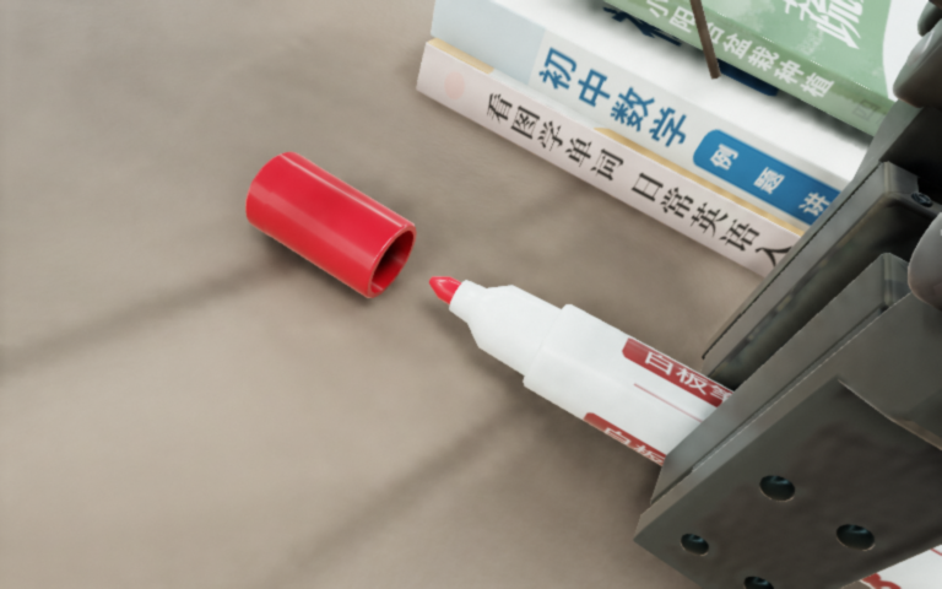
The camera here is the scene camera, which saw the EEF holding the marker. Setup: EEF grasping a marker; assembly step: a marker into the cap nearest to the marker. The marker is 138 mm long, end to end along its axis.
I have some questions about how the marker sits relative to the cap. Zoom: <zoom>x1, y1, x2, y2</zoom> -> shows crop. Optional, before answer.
<zoom>280, 170, 520, 410</zoom>
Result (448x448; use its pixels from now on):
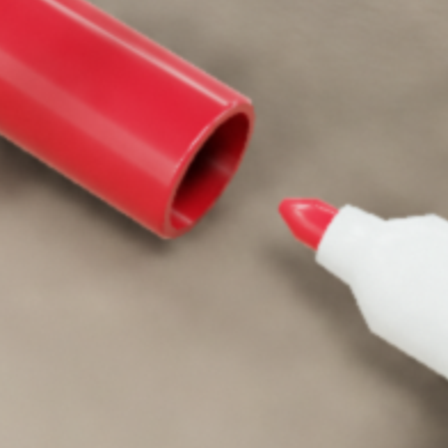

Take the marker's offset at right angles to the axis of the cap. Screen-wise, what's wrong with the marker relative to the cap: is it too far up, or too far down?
It's too far up on the screen.

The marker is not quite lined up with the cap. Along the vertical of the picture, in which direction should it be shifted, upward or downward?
Downward

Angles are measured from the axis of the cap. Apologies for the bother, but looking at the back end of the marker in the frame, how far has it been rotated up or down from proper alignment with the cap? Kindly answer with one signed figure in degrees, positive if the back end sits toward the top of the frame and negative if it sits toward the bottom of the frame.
+2°

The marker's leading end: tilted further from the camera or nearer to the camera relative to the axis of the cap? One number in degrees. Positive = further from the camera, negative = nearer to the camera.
+3

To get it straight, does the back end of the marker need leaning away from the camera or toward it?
Away from the camera

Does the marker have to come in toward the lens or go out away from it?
out
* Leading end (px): (282, 205)
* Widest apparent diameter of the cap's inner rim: 134 px
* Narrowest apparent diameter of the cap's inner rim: 41 px
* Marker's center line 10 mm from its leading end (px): (368, 253)
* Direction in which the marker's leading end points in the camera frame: [-0.85, -0.47, 0.22]
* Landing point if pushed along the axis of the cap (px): (210, 160)
